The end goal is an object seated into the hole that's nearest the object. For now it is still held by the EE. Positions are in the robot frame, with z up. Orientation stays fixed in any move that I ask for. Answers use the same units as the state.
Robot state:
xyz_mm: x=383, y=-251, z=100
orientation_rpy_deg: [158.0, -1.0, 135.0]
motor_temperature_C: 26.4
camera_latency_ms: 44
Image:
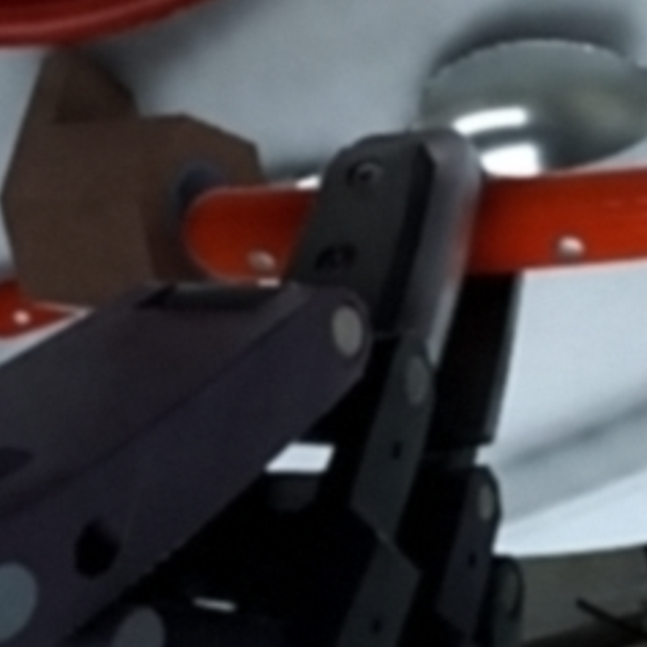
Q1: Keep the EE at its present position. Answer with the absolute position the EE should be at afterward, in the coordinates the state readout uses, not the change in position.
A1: x=383, y=-251, z=100
